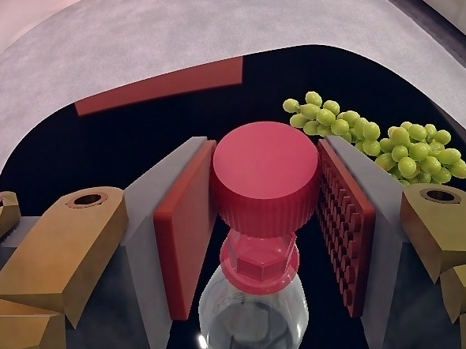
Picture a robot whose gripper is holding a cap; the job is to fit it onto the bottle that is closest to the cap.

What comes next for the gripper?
Tilt the cap's top 5° right, pivoting on its bottom. Move the cap 2.8 mm to the far side. Then guide it straight on.
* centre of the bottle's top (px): [262, 236]
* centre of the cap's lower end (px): [266, 193]
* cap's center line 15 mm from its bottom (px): [265, 159]
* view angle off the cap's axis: 37°
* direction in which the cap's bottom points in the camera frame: [-0.03, 0.54, 0.84]
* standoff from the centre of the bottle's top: 29.0 mm
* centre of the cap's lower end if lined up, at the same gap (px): [268, 186]
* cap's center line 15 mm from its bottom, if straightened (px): [270, 158]
